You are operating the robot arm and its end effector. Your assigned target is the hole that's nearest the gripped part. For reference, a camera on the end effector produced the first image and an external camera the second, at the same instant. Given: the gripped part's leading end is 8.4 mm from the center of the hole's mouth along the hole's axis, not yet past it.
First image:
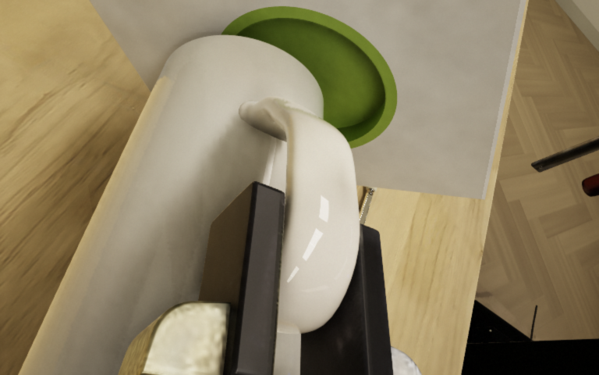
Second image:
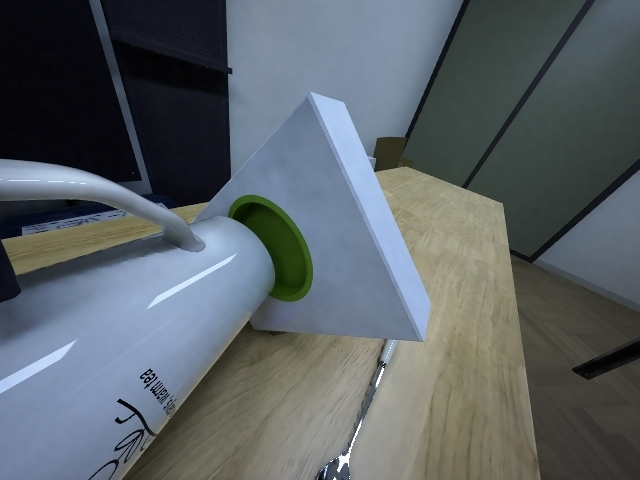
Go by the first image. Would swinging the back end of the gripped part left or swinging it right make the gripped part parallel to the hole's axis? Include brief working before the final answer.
Leading end at [244, 95]
50 mm back along its center line: [220, 198]
If it were straight, that would be at [197, 191]
The difference has a component of 23.6 px right
At about 2.73 px/mm, that's 23.6 / 2.73 = 8.6 mm
Its back end leans asin(8.6 / 50) = 10° that way, so its leading end points left
=> Left
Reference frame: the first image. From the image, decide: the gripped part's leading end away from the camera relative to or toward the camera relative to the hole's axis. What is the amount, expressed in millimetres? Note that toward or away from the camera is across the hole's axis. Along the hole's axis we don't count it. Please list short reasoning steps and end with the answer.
The first image: leading end at [244, 95], hole at [302, 90]
The second image: leading end at [236, 259], hole at [265, 253]
Let g be the gap along the axis, d the offset away from the first image's camera, and s the offset to the right in the first image
s ≈ -21.6 mm
In the first image it looks 11.3 mm out along the axis: 0.74 g + 0.67 d + 0.05 s = 11.3
In the second image it looks -6.0 mm across the axis (down is positive): 0.79 d + 0.61 s = -6.0
Solving: g = 8.5 mm, d = 9.1 mm
=> Away, 9.1 mm
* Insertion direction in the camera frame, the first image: [0.28, -0.81, 0.51]
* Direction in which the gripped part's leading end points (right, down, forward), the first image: [0.12, -0.87, 0.48]
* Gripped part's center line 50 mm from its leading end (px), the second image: [166, 308]
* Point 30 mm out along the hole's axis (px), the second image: [226, 275]
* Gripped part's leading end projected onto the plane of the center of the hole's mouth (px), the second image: [246, 254]
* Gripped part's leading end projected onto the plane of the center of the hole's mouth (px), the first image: [251, 82]
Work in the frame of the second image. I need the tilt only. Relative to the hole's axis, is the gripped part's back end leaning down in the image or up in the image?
Down
